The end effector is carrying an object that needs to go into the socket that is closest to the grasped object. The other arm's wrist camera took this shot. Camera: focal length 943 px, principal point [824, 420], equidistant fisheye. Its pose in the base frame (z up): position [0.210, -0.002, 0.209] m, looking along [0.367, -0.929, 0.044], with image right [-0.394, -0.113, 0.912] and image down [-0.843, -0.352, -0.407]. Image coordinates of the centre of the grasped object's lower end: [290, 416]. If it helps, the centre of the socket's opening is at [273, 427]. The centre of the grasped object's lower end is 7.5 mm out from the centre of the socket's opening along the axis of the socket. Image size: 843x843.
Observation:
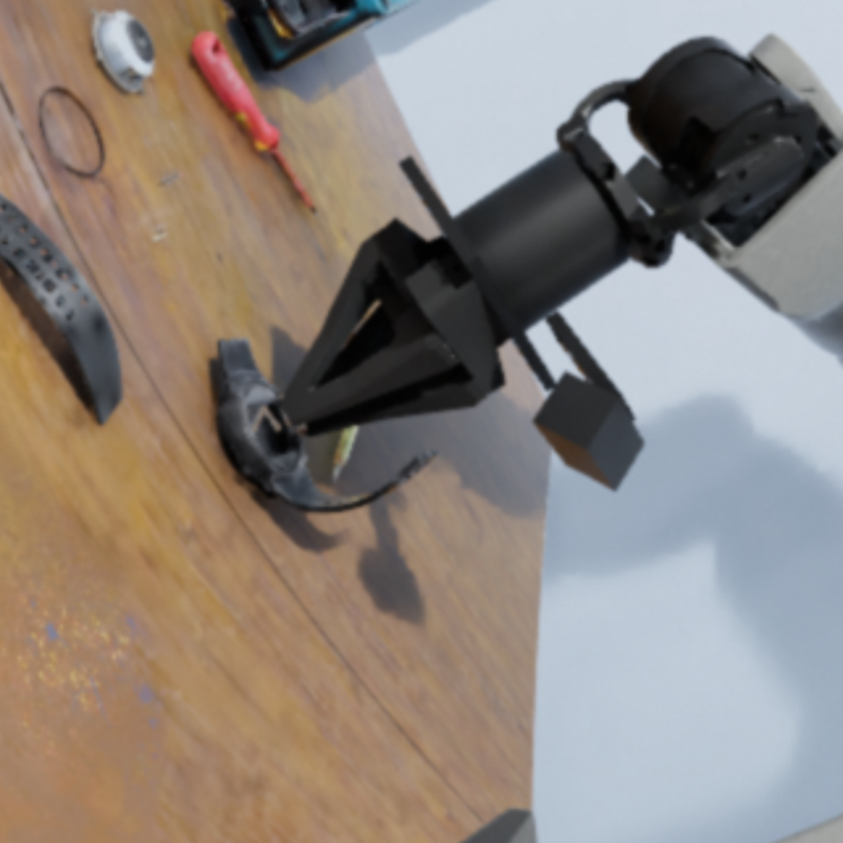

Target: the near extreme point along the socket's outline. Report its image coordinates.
[255, 437]
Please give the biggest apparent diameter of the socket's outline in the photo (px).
86 px
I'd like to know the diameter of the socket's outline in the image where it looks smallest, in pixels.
39 px
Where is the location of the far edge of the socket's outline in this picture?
[290, 418]
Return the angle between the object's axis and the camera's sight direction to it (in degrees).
71°
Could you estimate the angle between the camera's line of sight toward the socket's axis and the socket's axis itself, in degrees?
62°
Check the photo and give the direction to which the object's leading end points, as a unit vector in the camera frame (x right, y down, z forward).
[-0.88, 0.44, -0.17]
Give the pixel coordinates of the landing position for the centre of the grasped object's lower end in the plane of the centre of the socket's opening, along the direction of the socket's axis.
[276, 423]
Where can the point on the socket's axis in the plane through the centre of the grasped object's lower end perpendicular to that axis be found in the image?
[287, 419]
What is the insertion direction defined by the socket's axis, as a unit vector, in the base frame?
[0.00, 0.00, -1.00]
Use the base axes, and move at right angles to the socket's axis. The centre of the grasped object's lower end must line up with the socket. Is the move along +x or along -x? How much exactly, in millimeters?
-x, 3.1 mm
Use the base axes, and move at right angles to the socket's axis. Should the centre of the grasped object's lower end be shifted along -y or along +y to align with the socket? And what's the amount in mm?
+y, 2.9 mm
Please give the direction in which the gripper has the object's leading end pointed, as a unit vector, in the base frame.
[-0.08, 0.10, -0.99]
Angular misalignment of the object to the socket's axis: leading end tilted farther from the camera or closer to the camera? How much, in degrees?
Closer, 8°
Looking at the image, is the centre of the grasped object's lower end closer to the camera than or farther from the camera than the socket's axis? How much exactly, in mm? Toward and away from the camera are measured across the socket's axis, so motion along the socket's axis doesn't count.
Unclear from this view: probably between 3.0 mm closer and 8.0 mm farther. A closer look or another angle would help.
